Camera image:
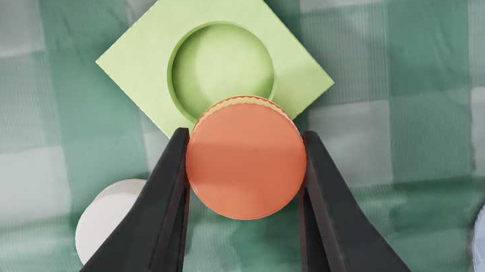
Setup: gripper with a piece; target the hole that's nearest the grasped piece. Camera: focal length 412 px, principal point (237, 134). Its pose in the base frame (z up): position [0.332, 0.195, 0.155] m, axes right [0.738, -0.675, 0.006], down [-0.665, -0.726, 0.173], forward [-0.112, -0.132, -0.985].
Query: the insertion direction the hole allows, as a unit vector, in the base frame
[0.00, 0.00, -1.00]
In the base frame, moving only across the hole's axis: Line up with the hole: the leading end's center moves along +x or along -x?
+x
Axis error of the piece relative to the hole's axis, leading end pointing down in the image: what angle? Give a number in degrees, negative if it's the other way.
-1
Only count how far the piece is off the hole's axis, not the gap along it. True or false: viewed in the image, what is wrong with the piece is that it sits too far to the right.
True
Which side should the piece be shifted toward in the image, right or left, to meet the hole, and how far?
Left, 7.0 mm
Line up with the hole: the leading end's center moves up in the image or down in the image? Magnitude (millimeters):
21.1 mm up
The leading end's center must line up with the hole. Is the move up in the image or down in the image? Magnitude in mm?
21.1 mm up
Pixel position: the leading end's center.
(244, 149)
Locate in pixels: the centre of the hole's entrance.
(221, 77)
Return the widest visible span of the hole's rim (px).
111
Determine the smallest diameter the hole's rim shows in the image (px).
110
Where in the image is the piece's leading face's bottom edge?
(244, 202)
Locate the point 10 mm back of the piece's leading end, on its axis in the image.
(245, 157)
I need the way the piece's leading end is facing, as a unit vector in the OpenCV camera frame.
[0.00, -0.19, 0.98]
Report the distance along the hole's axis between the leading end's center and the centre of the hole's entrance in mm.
Unclear when looking along the axis: about 6 to 20 mm. A look from the side would settle it.
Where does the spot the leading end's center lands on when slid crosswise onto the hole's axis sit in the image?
(220, 78)
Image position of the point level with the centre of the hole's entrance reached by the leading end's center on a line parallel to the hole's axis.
(244, 143)
